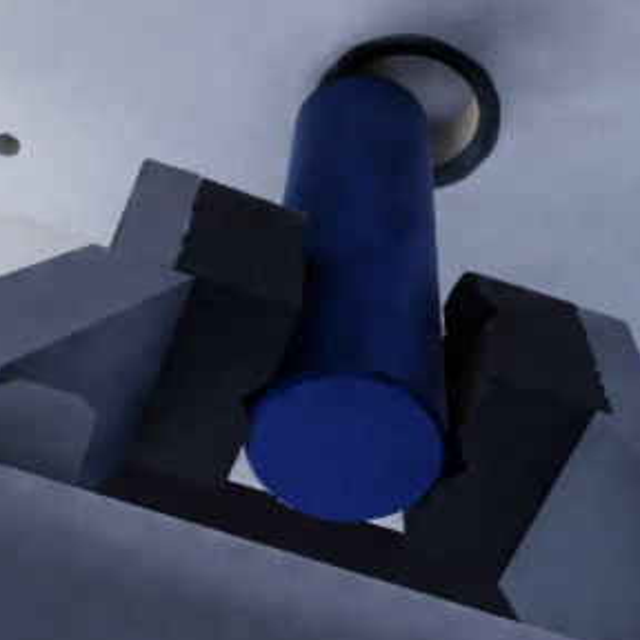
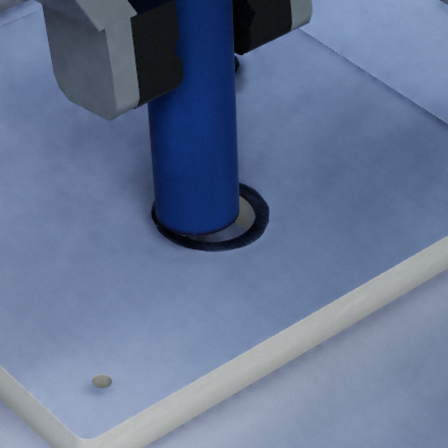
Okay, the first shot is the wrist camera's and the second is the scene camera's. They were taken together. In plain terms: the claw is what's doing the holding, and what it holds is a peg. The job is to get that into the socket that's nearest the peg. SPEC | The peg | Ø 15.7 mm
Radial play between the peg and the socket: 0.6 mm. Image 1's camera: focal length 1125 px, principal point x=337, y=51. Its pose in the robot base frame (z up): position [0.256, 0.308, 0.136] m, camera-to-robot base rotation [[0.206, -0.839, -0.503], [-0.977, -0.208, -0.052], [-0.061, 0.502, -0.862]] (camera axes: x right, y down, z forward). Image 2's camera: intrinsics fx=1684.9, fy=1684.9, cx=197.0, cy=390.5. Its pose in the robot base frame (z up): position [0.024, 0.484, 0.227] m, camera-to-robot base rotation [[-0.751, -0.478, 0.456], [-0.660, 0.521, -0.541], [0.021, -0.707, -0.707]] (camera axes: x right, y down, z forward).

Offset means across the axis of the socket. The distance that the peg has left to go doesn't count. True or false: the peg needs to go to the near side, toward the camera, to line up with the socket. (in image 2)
False
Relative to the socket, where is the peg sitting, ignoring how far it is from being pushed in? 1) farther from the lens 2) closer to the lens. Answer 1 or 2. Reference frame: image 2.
2
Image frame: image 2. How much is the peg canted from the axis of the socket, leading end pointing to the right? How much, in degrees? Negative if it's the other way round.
+4
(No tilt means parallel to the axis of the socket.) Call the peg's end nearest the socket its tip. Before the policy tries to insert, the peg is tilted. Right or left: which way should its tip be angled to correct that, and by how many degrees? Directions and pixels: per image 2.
Left, 4 degrees
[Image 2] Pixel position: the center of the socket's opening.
x=210, y=213
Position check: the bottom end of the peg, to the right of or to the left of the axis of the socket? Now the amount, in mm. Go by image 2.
Left, 2.3 mm
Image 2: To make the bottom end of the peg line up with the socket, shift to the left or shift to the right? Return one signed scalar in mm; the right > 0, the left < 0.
+2.3
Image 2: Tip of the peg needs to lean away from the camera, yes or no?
Yes
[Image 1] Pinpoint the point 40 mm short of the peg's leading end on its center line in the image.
x=350, y=369
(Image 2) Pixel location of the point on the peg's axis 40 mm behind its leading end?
x=187, y=21
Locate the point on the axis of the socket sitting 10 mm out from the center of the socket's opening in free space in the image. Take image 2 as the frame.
x=211, y=170
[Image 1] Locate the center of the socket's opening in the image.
x=406, y=117
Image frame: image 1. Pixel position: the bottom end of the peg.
x=362, y=133
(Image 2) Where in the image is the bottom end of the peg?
x=197, y=212
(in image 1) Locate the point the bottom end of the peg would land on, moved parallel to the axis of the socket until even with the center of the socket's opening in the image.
x=363, y=116
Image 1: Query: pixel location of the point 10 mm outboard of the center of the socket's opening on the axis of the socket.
x=405, y=167
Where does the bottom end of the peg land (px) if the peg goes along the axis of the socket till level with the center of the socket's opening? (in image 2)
x=197, y=227
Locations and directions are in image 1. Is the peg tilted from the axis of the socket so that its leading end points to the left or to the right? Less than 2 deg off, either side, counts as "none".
none
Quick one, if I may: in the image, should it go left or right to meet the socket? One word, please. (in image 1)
right
